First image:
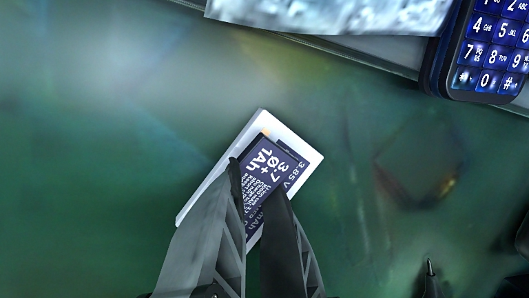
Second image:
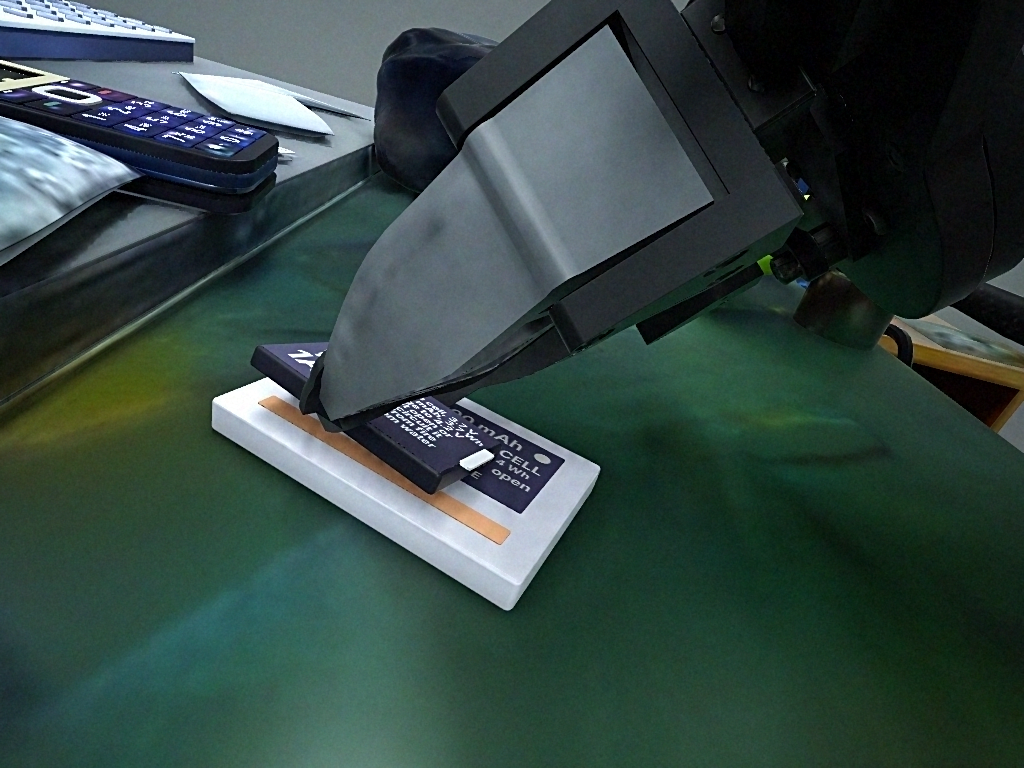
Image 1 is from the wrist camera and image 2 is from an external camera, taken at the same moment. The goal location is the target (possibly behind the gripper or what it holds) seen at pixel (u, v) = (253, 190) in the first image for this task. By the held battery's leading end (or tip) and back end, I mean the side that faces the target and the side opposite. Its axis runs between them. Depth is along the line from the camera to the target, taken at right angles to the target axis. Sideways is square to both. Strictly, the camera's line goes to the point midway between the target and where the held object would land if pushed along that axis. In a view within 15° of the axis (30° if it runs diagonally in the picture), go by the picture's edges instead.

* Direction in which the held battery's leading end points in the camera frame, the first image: [-0.40, -0.52, 0.76]
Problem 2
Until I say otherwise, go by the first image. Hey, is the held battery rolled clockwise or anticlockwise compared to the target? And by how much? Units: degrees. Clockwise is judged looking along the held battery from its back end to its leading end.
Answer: 1° clockwise
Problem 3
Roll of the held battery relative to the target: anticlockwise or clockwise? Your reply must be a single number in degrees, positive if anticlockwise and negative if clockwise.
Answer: -1
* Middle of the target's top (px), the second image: (419, 433)
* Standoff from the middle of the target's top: 7 mm
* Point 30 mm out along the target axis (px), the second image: (443, 326)
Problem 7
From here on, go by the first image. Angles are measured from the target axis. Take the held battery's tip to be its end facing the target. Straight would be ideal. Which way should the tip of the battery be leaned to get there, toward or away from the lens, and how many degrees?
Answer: Away from the lens, 16°
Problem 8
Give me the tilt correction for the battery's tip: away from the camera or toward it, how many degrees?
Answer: Away from the camera, 16°
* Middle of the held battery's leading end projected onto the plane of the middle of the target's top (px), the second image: (374, 440)
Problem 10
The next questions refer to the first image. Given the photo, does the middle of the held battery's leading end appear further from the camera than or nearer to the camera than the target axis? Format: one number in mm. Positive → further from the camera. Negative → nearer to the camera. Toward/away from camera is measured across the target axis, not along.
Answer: -12
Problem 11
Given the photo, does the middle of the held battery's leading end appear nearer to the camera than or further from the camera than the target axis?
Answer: Nearer
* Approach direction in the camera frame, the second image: [-0.26, 0.85, 0.46]
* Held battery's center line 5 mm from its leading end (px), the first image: (251, 185)
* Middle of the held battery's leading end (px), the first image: (248, 179)
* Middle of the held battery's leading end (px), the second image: (378, 415)
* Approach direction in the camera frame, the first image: [-0.28, -0.31, 0.91]
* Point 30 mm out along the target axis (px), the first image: (268, 218)
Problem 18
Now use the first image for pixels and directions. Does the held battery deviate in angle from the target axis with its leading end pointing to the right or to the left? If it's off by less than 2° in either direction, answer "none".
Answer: none
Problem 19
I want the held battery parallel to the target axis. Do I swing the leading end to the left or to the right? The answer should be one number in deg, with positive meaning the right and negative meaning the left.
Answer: +1
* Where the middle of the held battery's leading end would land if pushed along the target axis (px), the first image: (245, 174)
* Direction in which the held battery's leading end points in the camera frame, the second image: [-0.45, 0.85, 0.26]
